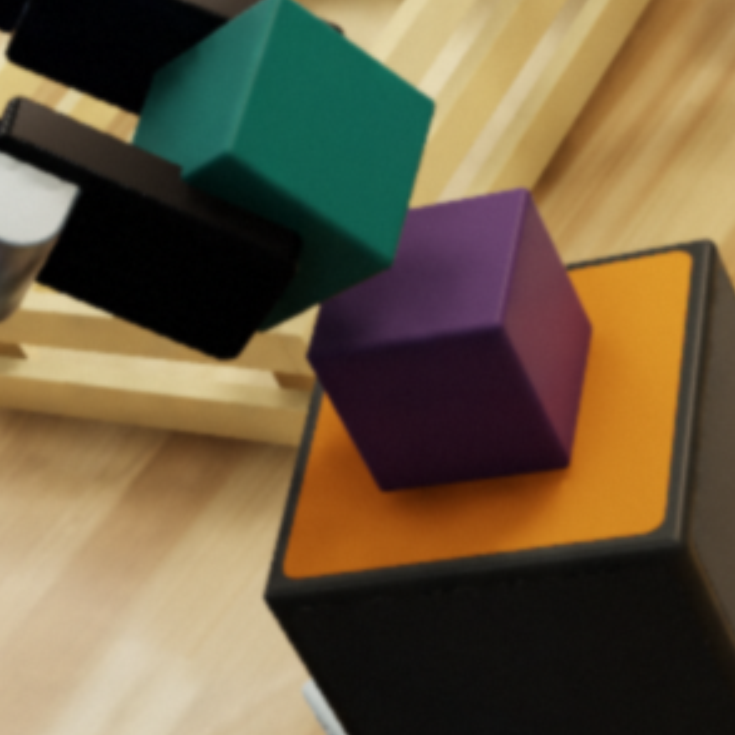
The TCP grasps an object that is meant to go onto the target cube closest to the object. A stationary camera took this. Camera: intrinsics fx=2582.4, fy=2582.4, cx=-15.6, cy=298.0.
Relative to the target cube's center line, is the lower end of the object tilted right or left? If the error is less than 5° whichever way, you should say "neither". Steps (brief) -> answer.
Lower end at (349, 221)
20 mm back along its center line: (221, 132)
If it were straight, that would be at (284, 95)
The difference has a component of 73.6 px left
At about 8.65 px/mm, that's 73.6 / 8.65 = 8.5 mm
Its top leans asin(8.5 / 20) = 25° that way, so its lower end points right
Answer: Right

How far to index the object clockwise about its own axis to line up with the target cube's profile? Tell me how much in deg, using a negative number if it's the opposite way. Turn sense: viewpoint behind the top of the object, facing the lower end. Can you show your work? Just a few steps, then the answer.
Across its lower end, its midline runs from (325, 305) to (372, 140)
Matched to the target cube, that would run from (335, 299) to (362, 146)
So it's rolled about 9° clockwise
Answer: -9

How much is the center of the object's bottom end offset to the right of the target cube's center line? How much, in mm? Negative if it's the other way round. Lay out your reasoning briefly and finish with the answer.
Lower end at (349, 221), target cube at (416, 269)
Gap along the axis ≈ 10.5 mm
Pushed straight on, it lands at (382, 283)
Its miss has a component of 36.6 px left
Scale that way ≈ 8.3 px/mm
Offset = 36.6 / 8.3 = 4.4 mm
Answer: -4.4

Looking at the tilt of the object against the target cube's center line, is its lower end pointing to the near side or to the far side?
Near side

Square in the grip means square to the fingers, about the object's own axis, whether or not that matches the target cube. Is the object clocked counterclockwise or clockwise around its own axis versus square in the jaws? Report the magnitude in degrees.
Clockwise, 7°
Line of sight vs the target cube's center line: 53°
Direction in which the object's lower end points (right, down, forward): [0.80, 0.51, 0.32]
